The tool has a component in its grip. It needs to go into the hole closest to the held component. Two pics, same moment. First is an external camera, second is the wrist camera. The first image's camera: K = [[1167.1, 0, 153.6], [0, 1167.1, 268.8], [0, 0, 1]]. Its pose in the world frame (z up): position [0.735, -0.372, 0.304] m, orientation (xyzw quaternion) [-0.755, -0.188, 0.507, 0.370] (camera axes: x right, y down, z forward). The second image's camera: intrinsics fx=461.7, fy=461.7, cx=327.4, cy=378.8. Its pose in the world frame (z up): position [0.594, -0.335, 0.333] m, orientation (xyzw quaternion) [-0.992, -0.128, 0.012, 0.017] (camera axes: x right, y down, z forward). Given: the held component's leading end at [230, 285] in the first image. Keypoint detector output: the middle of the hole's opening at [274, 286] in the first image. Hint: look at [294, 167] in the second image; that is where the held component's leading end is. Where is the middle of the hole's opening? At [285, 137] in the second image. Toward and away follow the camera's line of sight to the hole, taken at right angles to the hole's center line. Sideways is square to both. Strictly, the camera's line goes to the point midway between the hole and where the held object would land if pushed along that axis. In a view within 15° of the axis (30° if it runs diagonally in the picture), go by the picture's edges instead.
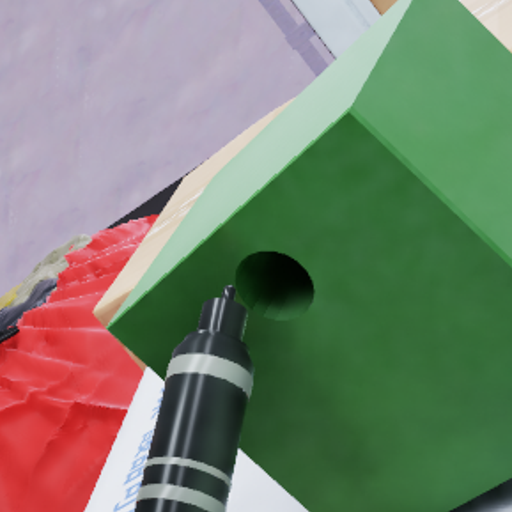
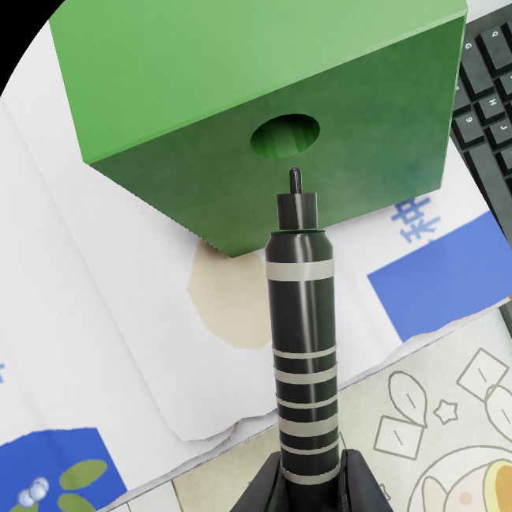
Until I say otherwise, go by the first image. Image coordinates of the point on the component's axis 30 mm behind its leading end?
[190, 467]
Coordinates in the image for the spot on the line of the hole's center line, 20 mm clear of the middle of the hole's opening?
[234, 358]
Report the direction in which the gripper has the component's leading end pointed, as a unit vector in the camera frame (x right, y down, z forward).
[0.22, -0.85, 0.47]
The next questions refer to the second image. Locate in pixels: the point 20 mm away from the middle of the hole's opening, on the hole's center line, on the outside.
[312, 241]
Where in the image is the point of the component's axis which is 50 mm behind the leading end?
[309, 430]
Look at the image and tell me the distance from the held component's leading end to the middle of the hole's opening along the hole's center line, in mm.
9.3 mm
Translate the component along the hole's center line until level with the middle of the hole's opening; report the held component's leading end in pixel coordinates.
[281, 115]
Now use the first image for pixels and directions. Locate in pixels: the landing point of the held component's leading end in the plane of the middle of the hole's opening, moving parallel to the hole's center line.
[249, 254]
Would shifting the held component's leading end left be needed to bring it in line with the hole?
No
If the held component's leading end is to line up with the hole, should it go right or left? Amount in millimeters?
Right, 6.0 mm
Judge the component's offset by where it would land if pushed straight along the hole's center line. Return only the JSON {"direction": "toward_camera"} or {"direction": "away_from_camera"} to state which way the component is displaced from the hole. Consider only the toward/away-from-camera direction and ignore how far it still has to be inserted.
{"direction": "toward_camera"}
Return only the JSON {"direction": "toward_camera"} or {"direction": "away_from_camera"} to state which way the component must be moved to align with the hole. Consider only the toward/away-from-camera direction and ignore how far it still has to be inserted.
{"direction": "away_from_camera"}
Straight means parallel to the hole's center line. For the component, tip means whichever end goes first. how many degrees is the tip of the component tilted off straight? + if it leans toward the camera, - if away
+22.2°
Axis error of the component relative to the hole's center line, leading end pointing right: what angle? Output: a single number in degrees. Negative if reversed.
-15.3
